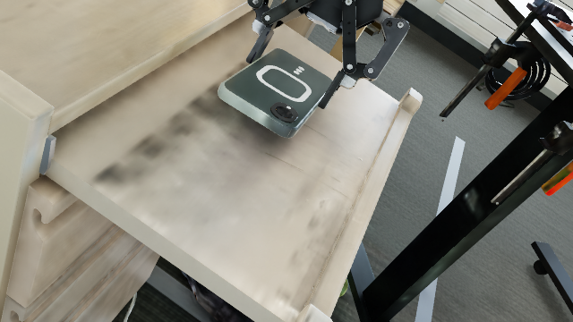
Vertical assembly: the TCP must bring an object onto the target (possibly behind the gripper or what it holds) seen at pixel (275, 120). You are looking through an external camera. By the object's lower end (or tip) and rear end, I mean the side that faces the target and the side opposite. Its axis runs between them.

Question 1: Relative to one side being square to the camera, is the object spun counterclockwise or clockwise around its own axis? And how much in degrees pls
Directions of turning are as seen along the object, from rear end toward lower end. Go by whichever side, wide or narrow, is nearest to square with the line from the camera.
Clockwise, 9°
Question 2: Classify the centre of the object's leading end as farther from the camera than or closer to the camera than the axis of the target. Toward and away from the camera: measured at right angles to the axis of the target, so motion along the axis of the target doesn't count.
Farther
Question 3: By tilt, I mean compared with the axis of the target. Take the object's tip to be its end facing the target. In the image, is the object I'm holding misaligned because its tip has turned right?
Yes
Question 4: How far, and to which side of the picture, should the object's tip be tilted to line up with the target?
3° to the left
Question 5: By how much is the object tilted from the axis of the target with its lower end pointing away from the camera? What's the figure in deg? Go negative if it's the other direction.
-7
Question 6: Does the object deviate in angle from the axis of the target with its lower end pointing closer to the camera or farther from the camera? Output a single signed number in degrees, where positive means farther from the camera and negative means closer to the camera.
-7
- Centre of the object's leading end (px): (280, 92)
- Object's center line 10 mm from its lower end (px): (284, 83)
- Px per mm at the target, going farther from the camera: 0.6
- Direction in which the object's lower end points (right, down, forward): [-0.42, 0.74, 0.52]
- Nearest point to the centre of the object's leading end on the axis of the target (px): (282, 108)
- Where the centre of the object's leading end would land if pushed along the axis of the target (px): (273, 104)
